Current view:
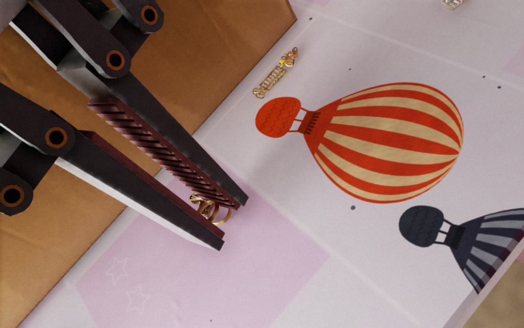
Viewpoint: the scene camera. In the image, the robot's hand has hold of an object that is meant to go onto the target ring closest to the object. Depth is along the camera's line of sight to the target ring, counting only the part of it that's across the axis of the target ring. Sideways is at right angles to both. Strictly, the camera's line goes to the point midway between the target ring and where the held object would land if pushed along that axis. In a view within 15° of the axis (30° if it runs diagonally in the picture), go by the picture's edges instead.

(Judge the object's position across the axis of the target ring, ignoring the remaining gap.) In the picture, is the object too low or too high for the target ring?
It's too low in the picture.

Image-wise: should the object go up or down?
Up

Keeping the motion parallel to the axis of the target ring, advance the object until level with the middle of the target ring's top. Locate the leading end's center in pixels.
[221, 223]

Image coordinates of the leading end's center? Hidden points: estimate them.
[208, 213]

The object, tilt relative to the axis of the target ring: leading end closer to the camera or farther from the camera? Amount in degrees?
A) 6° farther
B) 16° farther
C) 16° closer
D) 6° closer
C

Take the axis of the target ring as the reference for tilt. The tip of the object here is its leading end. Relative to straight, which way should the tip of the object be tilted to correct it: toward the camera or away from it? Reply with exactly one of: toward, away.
away

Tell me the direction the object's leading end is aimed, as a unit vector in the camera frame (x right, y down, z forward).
[0.59, 0.57, 0.57]

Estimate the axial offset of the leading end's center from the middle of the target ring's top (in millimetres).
11

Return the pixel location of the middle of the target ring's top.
[217, 211]

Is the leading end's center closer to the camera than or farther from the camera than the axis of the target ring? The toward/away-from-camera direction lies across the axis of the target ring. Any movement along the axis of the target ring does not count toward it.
Closer

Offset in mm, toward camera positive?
6 mm
